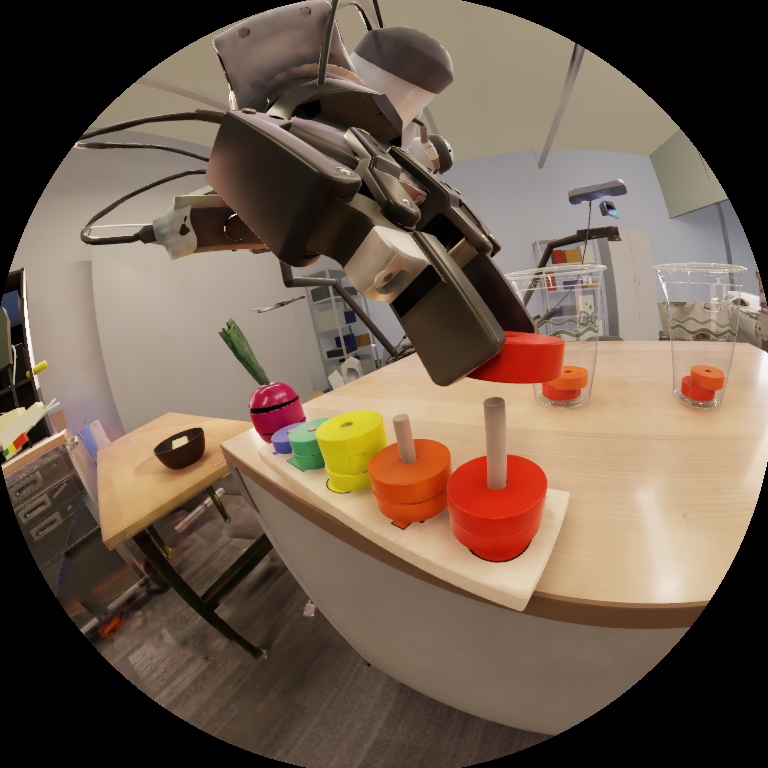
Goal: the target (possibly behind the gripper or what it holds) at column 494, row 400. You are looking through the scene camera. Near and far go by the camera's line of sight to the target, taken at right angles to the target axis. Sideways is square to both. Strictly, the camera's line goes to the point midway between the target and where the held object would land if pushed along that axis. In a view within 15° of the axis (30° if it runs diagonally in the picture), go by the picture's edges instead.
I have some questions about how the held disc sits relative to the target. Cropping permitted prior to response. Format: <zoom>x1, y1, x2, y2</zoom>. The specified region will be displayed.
<zoom>410, 260, 600, 450</zoom>
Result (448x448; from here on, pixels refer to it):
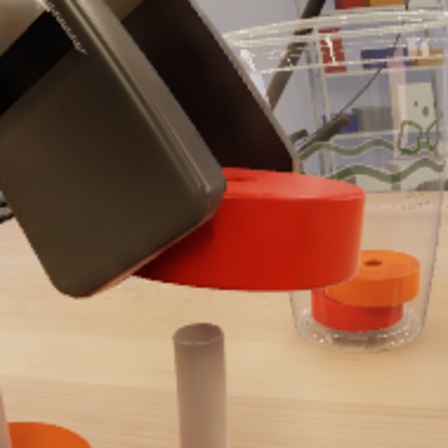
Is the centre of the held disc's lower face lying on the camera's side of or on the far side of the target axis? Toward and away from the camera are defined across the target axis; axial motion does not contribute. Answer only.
far side
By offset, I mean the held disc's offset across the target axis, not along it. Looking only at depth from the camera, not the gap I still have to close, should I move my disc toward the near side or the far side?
Toward the near side.
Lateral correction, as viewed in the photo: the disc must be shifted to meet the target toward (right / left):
Left
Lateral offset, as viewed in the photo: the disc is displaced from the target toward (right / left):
Right
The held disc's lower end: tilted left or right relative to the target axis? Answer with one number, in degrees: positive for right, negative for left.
-8.9
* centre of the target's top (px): (198, 331)
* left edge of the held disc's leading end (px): (86, 247)
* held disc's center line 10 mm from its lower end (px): (225, 179)
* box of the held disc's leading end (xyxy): [84, 230, 358, 293]
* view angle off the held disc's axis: 78.3°
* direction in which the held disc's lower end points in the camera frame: [0.04, 0.96, 0.27]
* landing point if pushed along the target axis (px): (226, 315)
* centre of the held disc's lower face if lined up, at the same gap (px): (192, 268)
